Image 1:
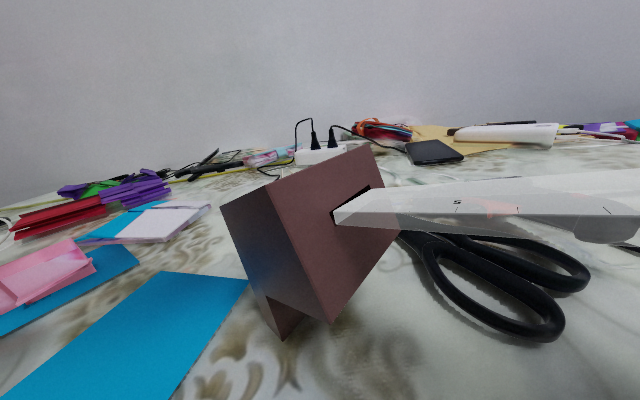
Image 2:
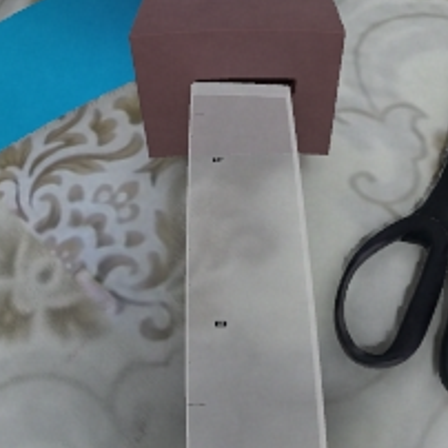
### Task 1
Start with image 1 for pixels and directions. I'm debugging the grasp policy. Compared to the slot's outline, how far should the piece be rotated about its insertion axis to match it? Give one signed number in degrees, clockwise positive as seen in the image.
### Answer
-5°

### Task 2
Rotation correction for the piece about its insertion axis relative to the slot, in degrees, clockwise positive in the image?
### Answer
-5

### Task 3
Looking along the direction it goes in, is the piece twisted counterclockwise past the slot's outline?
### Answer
No.

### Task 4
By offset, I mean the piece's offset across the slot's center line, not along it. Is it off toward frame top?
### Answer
No

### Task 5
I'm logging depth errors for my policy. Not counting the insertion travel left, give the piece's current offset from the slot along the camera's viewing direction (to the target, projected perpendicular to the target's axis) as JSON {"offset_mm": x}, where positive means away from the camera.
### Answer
{"offset_mm": -1.7}

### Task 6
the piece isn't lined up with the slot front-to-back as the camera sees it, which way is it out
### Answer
forward, toward the camera

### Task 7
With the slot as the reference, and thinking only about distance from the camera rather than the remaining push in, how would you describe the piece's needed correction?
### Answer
Further from the camera

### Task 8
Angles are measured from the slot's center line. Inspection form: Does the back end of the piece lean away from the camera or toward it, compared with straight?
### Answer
The back end leans 4° away from the camera.

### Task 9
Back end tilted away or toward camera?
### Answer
away

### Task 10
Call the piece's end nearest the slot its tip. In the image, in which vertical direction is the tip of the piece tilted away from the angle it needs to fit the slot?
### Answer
Up

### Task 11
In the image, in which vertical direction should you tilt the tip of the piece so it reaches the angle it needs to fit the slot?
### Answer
Down

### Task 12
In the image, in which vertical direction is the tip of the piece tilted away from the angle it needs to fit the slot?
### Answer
Up
